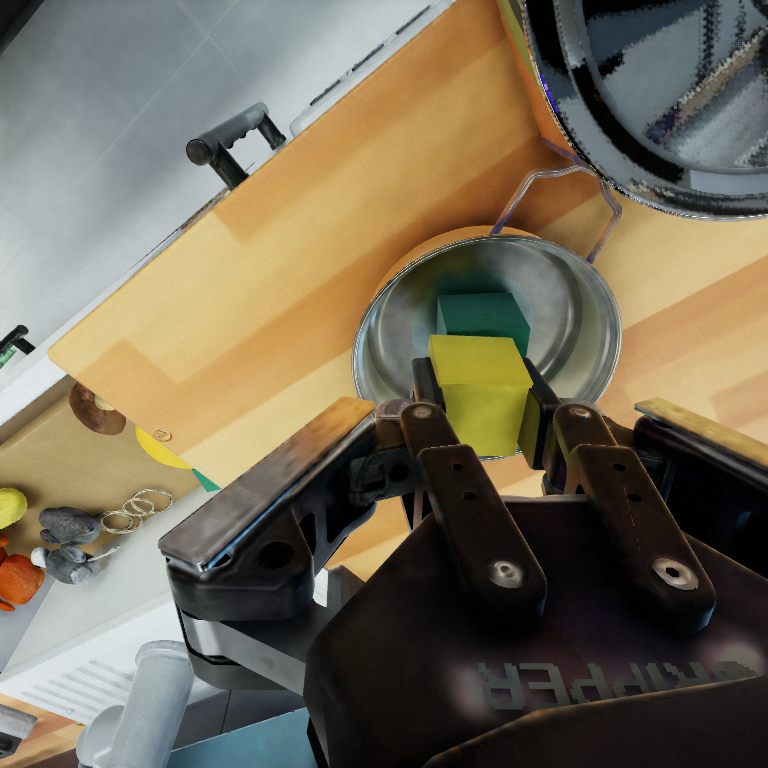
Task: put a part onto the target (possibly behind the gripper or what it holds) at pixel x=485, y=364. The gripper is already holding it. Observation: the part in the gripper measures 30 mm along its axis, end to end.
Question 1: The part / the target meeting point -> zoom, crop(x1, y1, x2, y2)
crop(390, 250, 600, 460)
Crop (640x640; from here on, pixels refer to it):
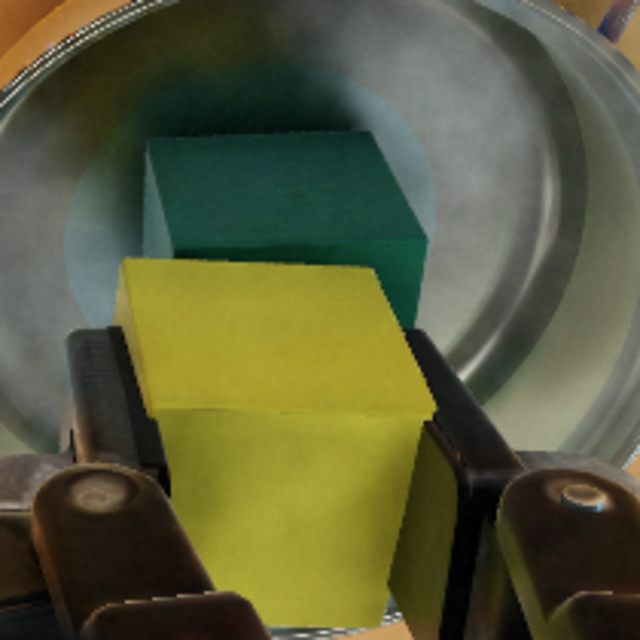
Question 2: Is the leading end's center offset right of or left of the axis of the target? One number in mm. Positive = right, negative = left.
-7.7
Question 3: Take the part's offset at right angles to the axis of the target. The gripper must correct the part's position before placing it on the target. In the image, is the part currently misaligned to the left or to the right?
To the left
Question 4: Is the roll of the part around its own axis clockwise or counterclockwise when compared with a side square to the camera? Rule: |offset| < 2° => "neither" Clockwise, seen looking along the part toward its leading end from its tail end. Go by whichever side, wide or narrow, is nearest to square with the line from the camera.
clockwise
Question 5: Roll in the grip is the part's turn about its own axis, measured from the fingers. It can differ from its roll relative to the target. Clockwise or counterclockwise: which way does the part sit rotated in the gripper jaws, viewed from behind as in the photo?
Clockwise
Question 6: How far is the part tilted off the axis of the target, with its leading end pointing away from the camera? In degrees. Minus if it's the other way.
0
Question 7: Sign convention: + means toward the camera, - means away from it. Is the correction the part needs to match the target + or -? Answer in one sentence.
The correction is -.
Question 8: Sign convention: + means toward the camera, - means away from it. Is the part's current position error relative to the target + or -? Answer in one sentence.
The error is +.
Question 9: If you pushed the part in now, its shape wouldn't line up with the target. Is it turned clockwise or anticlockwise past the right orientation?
It's turned clockwise past it.
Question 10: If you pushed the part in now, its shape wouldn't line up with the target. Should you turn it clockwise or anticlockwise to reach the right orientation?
Turn it anticlockwise.
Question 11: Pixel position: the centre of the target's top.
(291, 349)
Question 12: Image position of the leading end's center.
(228, 365)
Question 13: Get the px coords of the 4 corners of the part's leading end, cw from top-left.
(120, 254), (373, 264), (324, 465), (94, 457)
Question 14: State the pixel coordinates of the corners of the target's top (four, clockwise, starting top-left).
(171, 247), (431, 236), (399, 442), (163, 452)
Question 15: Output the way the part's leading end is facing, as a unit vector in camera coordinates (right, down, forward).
[-0.02, -0.59, 0.81]
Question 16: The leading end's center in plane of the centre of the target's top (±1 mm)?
no
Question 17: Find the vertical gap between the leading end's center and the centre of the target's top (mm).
3.6 mm
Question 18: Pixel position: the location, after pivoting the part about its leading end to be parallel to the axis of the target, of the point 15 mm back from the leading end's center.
(248, 441)
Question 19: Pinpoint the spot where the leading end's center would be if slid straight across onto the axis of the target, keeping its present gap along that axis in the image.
(296, 366)
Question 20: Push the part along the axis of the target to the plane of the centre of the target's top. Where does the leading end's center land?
(223, 348)
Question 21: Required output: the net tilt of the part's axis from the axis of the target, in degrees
0°
